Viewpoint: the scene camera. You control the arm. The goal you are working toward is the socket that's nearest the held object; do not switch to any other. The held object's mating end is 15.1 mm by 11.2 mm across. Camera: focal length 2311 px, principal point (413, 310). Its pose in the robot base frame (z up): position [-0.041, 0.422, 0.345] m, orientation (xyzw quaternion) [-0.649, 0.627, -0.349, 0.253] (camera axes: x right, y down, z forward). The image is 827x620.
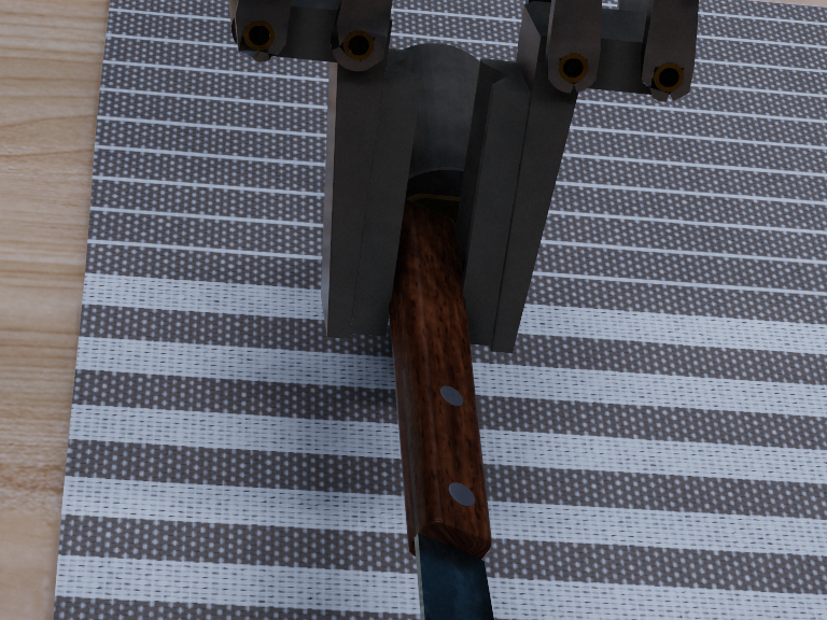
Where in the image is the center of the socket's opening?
(443, 222)
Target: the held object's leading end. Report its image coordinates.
(418, 219)
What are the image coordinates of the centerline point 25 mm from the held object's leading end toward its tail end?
(425, 292)
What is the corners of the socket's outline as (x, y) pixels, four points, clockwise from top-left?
(411, 196), (485, 204), (475, 248), (401, 241)
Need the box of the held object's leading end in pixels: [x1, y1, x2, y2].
[386, 196, 451, 242]
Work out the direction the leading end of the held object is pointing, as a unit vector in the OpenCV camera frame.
[-0.06, -0.64, 0.77]
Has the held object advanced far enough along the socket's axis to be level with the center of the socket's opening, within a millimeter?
yes
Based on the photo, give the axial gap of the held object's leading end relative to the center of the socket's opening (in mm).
0.0
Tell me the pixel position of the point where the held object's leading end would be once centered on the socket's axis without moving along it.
(443, 222)
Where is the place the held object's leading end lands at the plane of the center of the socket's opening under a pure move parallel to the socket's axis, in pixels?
(418, 219)
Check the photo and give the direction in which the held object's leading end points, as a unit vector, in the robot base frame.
[1.00, 0.03, 0.00]
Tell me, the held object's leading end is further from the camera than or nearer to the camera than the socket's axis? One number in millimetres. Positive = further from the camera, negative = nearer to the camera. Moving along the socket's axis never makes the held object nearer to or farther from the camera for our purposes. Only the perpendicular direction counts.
-1.6
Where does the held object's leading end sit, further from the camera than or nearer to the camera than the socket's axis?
nearer
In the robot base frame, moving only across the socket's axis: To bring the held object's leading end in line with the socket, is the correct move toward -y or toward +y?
-y
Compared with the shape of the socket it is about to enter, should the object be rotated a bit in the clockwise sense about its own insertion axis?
No
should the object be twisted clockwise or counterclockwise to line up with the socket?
counterclockwise
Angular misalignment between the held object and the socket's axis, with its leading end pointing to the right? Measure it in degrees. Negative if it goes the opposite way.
-0.1
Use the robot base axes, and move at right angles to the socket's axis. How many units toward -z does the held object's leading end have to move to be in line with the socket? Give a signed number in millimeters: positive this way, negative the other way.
0.5
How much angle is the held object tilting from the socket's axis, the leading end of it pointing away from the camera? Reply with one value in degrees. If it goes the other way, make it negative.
0.2
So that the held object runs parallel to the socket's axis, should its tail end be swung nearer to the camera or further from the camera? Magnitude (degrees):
0.2° further
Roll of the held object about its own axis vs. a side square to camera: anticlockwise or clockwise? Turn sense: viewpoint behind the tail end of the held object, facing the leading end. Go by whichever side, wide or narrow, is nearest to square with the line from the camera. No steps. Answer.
clockwise
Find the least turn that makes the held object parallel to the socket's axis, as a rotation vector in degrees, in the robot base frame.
[0, 0, 0]
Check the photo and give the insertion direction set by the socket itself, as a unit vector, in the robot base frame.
[1.00, 0.03, 0.00]
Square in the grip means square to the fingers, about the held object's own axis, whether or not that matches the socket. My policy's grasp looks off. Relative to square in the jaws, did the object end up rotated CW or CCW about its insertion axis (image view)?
CW
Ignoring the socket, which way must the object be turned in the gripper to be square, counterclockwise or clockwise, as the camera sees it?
It must be turned counterclockwise in the gripper.
